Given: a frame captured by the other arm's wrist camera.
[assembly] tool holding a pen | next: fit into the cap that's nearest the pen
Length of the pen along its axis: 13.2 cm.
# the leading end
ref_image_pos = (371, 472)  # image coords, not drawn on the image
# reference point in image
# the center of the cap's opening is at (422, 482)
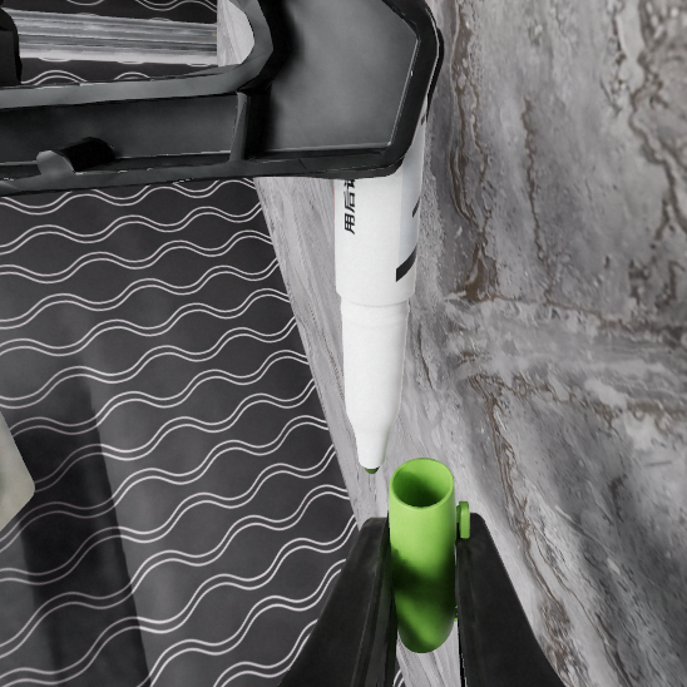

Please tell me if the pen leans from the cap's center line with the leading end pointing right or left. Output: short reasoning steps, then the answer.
Leading end at (371, 472)
30 mm back along its center line: (375, 304)
If it were straight, that would be at (355, 305)
The difference has a component of 20.2 px right
At about 7.79 px/mm, that's 20.2 / 7.79 = 2.6 mm
Its rear end leans asin(2.6 / 30) = 5° that way, so its leading end points left
Answer: Left

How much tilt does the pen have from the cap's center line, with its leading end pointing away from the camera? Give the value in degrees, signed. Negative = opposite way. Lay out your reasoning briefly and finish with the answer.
Leading end at (371, 472)
30 mm back along its center line: (375, 304)
If it were straight, that would be at (355, 305)
The difference has a component of 0.2 px farther from the camera
At about 3.62 px/mm, that's 0.2 / 3.62 = 0.1 mm
Its rear end leans asin(0.1 / 30) = 0° that way
Answer: 0

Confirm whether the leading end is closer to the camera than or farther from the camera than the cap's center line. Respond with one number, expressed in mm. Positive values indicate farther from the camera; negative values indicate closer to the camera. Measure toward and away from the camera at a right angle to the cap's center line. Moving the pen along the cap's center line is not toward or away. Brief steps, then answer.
Leading end at (371, 472), cap at (422, 482)
Gap along the axis ≈ 5.3 mm
Pushed straight in, it lands at (373, 496)
Its miss has a component of 8.1 px closer to the camera
Scale that way ≈ 4.98 px/mm
Offset = 8.1 / 4.98 = 1.6 mm
Answer: -1.6
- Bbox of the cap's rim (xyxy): [393, 460, 450, 506]
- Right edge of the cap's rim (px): (450, 478)
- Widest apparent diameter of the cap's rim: 57 px
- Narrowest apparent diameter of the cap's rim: 46 px
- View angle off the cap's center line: 41°
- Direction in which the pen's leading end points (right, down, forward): [-0.08, 0.90, 0.43]
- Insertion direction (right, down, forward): [0.00, 0.90, 0.44]
